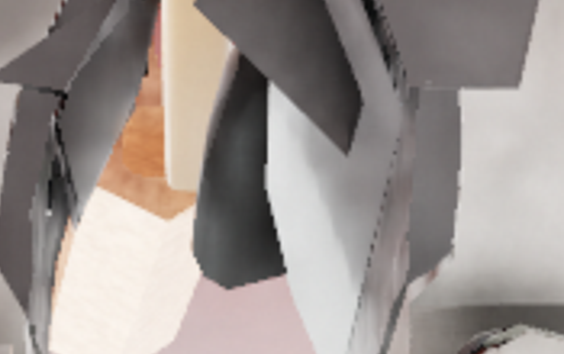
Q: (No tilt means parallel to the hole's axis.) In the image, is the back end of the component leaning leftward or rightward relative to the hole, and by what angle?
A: Leftward, 6°

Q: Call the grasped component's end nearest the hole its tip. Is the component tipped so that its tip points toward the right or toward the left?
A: Its tip points toward the right.

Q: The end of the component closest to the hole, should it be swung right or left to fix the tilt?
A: It should be swung left.

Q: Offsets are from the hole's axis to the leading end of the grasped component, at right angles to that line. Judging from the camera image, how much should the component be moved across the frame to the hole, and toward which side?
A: 4.5 mm toward the left

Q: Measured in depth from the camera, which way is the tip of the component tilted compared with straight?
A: Away from the camera

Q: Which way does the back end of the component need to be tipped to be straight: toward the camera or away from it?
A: The back end needs to be tipped away from the camera.

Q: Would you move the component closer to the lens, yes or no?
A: No

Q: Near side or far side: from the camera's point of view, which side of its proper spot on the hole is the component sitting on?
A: Near side

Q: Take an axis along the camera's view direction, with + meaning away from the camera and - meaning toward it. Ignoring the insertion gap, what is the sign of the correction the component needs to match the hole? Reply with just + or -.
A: +
